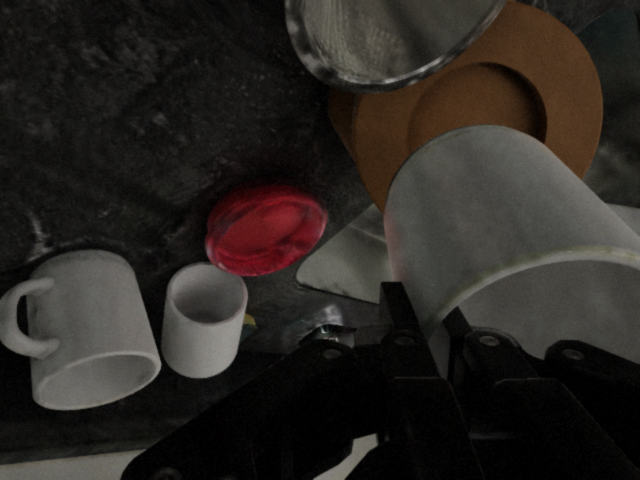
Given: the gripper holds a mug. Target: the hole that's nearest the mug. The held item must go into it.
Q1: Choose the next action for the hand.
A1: Swing the mug's rear end 2° left and 13° up in the image, pivoting on its leading end. Shift the mug 23 mm right and 12 mm up in the image. Then push it straight in.
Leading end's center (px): [468, 201]
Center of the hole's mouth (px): [476, 135]
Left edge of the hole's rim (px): [406, 134]
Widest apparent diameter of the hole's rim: 147 px
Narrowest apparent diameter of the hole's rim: 131 px
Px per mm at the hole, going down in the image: 1.8
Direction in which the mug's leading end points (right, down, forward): [-0.01, -0.58, 0.81]
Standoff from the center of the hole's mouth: 83 mm
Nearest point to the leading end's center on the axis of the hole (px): [525, 174]
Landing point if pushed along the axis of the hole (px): [434, 155]
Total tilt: 13°
